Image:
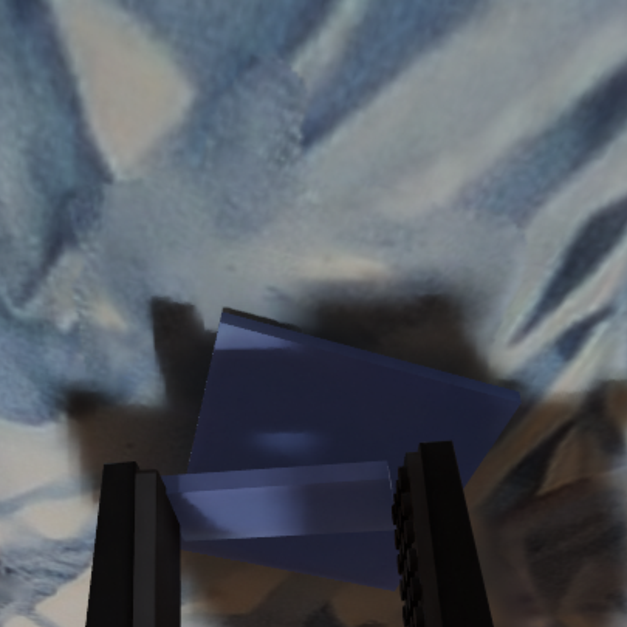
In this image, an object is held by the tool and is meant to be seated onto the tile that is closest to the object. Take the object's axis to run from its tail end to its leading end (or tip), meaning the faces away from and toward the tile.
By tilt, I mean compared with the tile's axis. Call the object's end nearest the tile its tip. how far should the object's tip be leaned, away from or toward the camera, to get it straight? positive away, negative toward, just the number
+17.3°

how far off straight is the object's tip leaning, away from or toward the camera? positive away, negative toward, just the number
-17.3°

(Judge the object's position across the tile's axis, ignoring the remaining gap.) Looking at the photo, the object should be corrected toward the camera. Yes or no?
No

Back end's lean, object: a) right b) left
a

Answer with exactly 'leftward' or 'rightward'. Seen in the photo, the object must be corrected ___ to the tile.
rightward
